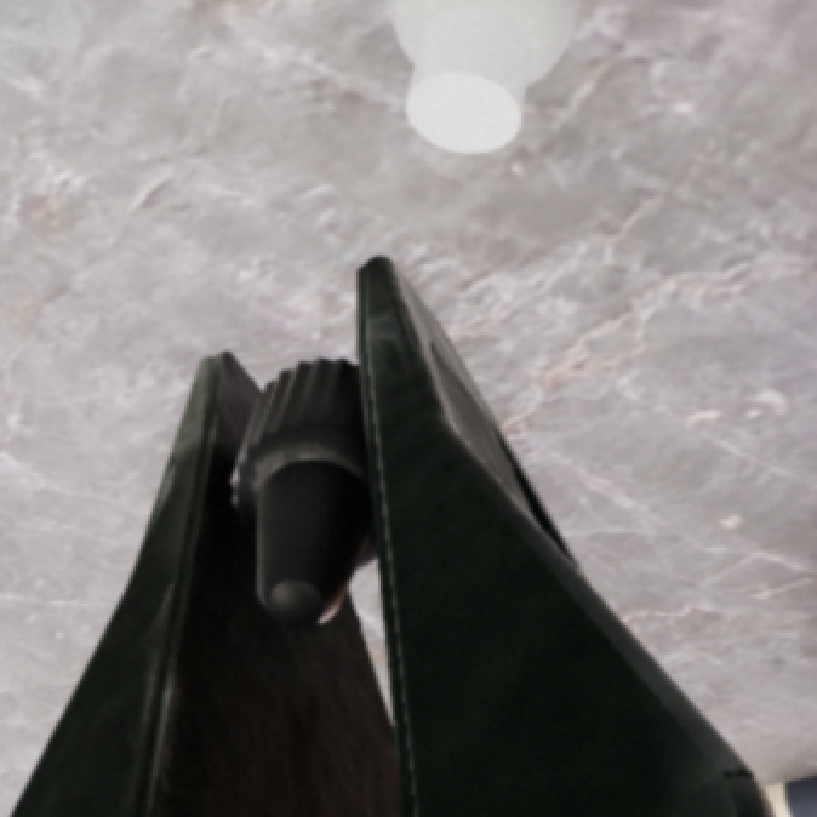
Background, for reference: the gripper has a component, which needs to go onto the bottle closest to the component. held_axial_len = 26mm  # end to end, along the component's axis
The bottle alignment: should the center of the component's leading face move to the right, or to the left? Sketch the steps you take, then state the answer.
Leading end at [334, 431], bottle at [463, 113]
Gap along the axis ≈ 35.0 mm
Pushed straight on, it lands at [396, 150]
Its miss has a component of 58.4 px to the left
Scale that way ≈ 9.81 px/mm
Offset = 58.4 / 9.81 = 6.0 mm
So: right

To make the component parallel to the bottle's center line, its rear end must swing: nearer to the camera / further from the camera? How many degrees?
further, 25°

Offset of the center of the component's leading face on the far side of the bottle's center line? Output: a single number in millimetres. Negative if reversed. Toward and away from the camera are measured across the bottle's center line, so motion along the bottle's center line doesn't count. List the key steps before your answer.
Leading end at [334, 431], bottle at [463, 113]
Gap along the axis ≈ 35.0 mm
Pushed straight on, it lands at [396, 150]
Its miss has a component of 50.2 px further from the camera
Scale that way ≈ 6.62 px/mm
Offset = 50.2 / 6.62 = 7.6 mm
So: 7.6
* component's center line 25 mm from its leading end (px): [297, 601]
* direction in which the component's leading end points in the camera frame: [0.17, -0.30, 0.94]
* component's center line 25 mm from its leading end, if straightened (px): [277, 689]
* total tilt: 25°
